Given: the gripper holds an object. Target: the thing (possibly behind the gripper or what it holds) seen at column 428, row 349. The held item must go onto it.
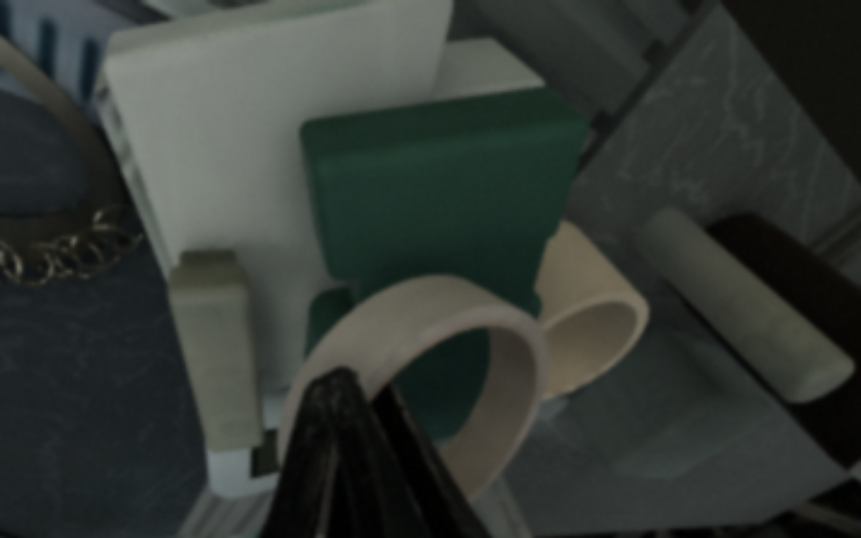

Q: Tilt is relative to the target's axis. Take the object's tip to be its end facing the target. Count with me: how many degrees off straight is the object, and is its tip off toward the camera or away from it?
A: 6 degrees, away from the camera.
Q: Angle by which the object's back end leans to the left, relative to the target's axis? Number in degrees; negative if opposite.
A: -22
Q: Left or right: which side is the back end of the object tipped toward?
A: Right
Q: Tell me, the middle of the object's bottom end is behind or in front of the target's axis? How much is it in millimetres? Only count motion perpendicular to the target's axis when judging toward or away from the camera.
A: 14.8 mm in front
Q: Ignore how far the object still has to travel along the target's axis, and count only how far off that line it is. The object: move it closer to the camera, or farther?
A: Farther
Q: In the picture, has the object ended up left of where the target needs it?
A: Yes
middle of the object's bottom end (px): (403, 404)
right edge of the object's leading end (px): (501, 325)
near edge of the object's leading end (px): (352, 310)
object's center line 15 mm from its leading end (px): (431, 430)
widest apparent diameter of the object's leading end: 276 px
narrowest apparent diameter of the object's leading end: 171 px
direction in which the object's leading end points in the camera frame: [-0.57, -0.51, 0.64]
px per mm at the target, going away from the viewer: 1.6
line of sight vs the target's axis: 51°
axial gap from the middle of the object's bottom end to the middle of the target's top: 29.7 mm
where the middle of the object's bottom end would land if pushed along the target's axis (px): (380, 341)
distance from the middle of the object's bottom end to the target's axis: 21.6 mm
